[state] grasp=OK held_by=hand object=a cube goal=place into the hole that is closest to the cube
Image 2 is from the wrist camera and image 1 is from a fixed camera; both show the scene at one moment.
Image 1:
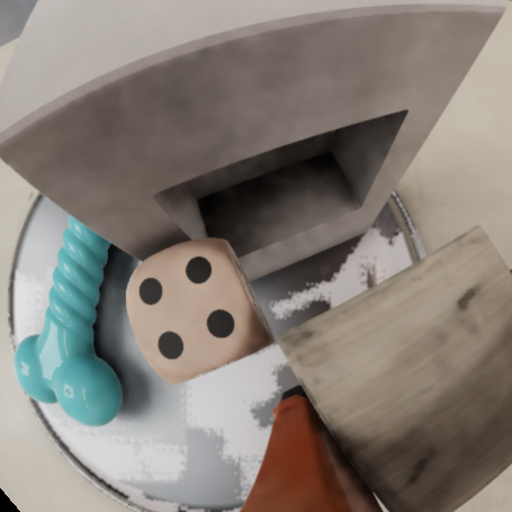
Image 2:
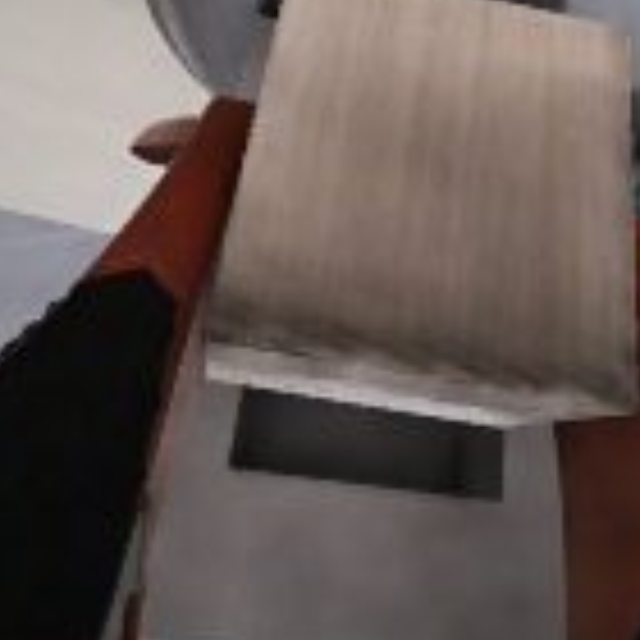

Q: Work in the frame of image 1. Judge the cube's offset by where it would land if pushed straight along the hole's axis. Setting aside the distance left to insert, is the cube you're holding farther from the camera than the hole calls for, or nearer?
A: Farther
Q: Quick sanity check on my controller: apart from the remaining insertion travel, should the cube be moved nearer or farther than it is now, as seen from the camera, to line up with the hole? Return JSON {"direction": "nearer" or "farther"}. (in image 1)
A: {"direction": "nearer"}
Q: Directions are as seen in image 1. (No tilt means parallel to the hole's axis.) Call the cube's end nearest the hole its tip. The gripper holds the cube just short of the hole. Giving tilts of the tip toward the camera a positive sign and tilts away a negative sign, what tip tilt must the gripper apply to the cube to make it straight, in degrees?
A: +2°
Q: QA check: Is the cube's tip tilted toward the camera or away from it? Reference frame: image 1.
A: The tip is tilted 2° away from the camera.
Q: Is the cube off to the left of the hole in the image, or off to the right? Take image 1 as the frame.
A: It's off to the right.
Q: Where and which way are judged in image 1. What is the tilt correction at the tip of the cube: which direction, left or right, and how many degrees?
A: Right, 3°
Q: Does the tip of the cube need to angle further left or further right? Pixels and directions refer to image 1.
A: Further right
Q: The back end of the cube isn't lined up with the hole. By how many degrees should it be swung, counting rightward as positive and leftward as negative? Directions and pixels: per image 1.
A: -3°
